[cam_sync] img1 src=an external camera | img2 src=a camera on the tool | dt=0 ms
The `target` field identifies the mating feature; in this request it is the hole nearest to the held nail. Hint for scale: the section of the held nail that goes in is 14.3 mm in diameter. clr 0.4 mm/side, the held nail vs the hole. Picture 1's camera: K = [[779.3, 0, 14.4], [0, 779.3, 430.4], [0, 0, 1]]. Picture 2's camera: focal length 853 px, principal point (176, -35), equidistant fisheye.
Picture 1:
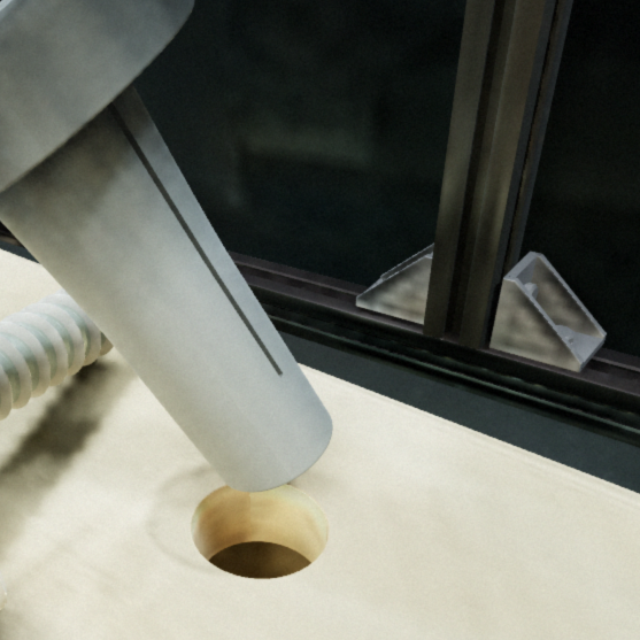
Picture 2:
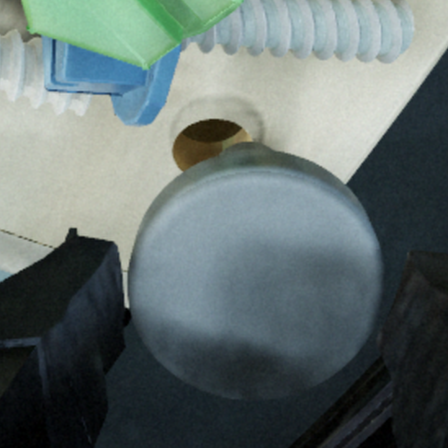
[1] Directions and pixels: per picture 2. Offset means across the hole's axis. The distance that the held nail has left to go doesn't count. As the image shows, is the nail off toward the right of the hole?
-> Yes

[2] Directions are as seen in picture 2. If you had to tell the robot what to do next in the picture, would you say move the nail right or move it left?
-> I'd say move it left.

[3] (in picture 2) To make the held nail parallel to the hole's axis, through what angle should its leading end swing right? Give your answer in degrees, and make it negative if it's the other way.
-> -1

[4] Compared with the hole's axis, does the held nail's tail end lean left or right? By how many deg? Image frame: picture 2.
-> 1° left

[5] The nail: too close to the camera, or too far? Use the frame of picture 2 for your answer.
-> Too far

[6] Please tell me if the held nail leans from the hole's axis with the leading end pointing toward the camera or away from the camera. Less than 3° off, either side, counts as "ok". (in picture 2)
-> Away
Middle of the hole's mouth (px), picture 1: (257, 526)
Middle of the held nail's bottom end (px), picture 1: (275, 447)
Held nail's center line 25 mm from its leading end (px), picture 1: (158, 285)
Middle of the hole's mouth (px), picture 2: (212, 150)
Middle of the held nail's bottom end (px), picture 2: (248, 177)
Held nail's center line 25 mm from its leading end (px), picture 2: (251, 219)
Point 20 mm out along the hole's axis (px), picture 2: (218, 224)
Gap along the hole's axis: 7.0 mm
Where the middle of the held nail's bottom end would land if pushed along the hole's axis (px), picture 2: (245, 153)
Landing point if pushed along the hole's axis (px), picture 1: (275, 489)

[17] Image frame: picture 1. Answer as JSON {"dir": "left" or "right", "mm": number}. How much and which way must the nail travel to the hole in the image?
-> {"dir": "left", "mm": 2.1}
